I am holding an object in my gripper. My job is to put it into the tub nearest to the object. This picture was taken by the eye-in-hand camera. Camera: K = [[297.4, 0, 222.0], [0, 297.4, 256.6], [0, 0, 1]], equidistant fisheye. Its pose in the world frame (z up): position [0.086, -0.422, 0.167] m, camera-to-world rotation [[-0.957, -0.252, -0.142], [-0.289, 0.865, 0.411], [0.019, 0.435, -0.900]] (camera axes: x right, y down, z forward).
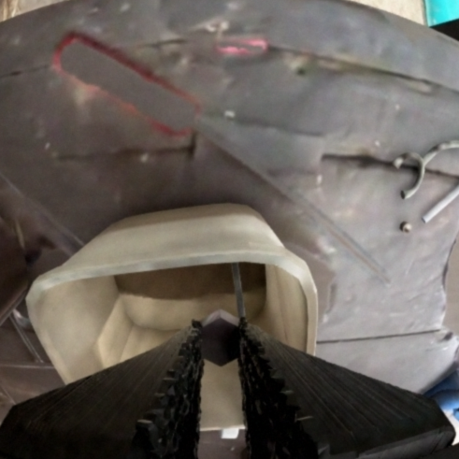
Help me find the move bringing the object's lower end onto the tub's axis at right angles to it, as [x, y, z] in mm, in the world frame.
[11.9, 28.3, 0.0]
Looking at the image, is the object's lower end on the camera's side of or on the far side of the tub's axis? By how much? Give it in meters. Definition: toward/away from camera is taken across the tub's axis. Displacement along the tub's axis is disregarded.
0.0257 m to the camera's side
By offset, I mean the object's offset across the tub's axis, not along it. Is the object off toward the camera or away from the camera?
toward the camera
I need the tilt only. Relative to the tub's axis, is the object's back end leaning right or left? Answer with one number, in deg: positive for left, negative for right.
2
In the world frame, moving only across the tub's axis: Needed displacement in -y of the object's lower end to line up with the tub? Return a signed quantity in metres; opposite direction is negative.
-0.0283
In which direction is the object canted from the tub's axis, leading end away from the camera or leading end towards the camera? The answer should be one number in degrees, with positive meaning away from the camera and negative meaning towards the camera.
18
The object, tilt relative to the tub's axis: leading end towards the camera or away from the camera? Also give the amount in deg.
18° away
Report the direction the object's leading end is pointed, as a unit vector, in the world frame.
[-0.09, 0.29, -0.95]
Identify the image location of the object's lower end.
(220, 332)
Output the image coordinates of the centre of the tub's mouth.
(173, 368)
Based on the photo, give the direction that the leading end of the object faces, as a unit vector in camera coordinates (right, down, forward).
[-0.02, -0.14, 0.99]
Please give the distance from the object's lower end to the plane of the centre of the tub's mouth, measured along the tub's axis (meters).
0.0040
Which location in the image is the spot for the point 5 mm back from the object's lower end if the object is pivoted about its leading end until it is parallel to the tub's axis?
(220, 341)
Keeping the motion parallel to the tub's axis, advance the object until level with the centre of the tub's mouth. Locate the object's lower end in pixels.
(220, 325)
